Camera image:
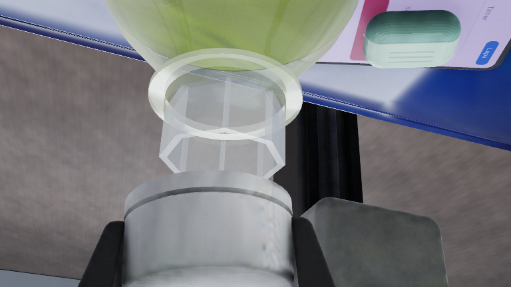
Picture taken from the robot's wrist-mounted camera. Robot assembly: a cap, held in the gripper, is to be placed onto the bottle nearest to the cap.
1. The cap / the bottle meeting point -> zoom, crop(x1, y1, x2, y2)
crop(90, 47, 330, 287)
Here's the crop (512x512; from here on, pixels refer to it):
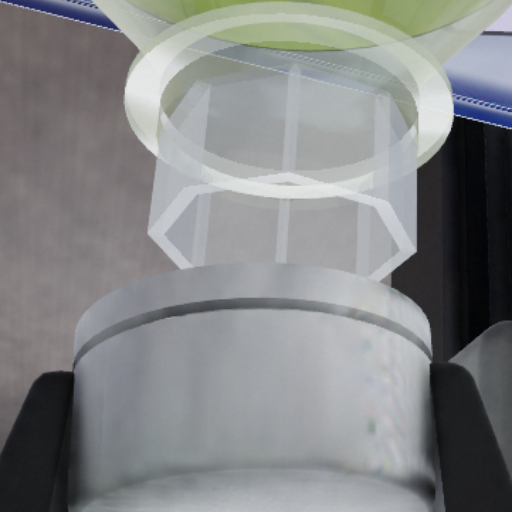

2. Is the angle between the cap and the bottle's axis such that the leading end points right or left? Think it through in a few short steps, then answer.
Leading end at (254, 342)
10 mm back along its center line: (255, 452)
If it were straight, that would be at (246, 452)
The difference has a component of 8.9 px right
At about 11.97 px/mm, that's 8.9 / 11.97 = 0.7 mm
Its rear end leans asin(0.7 / 10) = 4° that way, so its leading end points left
So: left

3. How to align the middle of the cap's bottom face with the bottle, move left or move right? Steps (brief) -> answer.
Leading end at (254, 342), bottle at (281, 242)
Gap along the axis ≈ 10.2 mm
Pushed straight on, it lands at (262, 240)
Its miss has a component of 19.3 px left
Scale that way ≈ 10.89 px/mm
Offset = 19.3 / 10.89 = 1.8 mm
So: right

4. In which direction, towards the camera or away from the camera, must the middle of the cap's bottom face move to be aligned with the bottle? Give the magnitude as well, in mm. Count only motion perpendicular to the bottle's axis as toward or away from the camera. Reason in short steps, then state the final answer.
Leading end at (254, 342), bottle at (281, 242)
Gap along the axis ≈ 10.2 mm
Pushed straight on, it lands at (262, 240)
Its miss has a component of 0.1 px towards the camera
Scale that way ≈ 5.15 px/mm
Offset = 0.1 / 5.15 = 0.0 mm
So: 0.0 mm

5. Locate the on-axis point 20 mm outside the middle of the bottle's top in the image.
(267, 451)

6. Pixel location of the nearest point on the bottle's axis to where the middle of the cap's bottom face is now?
(274, 343)
